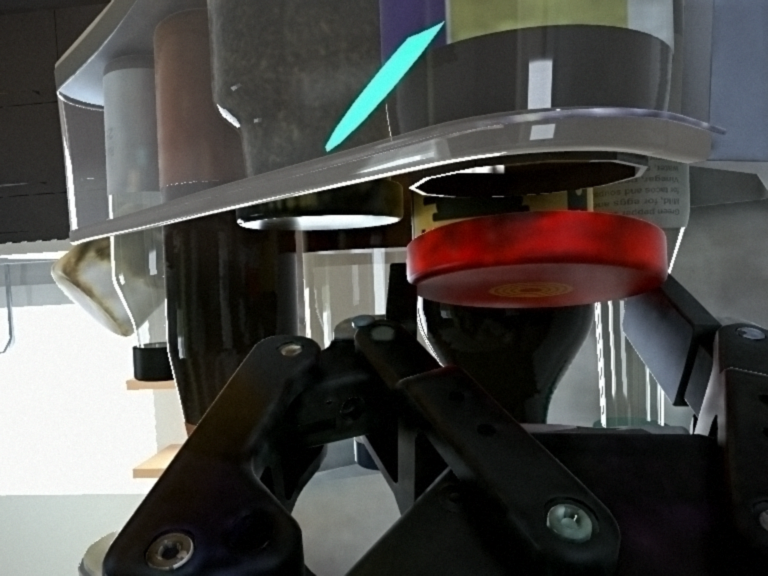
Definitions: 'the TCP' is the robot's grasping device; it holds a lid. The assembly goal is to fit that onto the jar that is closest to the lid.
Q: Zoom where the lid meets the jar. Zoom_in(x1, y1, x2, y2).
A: zoom_in(230, 0, 660, 430)
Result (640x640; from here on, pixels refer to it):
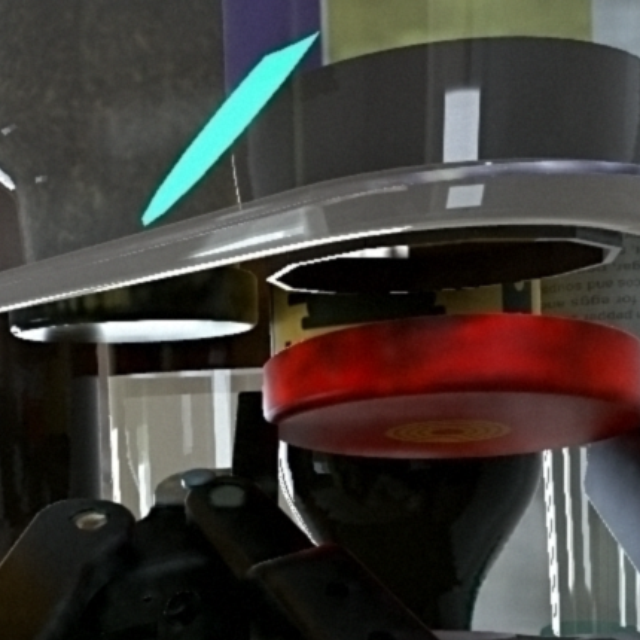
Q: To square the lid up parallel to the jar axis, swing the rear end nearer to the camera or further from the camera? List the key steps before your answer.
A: If it were straight, the lid would be seen about 89° from end-on
It's seen about 76° from end-on
Its rear end leans 89 - 76 = 13° nearer to the camera, so its leading end points further from the camera
So: Further
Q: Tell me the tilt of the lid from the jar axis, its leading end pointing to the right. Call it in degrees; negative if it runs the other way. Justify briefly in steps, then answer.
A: Leading end at [445, 370]
10 mm back along its center line: [447, 426]
If it were straight, that would be at [447, 427]
The difference has a component of 0.3 px to the left
At about 5.93 px/mm, that's 0.3 / 5.93 = 0.1 mm
Its rear end leans asin(0.1 / 10) = 1° that way, so its leading end points to the right
So: +1
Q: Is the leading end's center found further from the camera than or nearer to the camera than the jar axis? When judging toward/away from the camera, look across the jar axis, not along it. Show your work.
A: Leading end at [445, 370], jar at [436, 273]
Gap along the axis ≈ 16.4 mm
Pushed straight on, it lands at [441, 276]
Its miss has a component of 3.5 px further from the camera
Scale that way ≈ 0.73 px/mm
Offset = 3.5 / 0.73 = 4.8 mm
So: Further
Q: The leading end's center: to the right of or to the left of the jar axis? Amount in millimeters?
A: 0.8 mm right
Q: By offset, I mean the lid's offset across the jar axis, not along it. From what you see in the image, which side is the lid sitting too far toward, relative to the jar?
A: The right
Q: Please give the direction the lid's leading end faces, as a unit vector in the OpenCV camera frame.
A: [0.01, -0.98, 0.19]
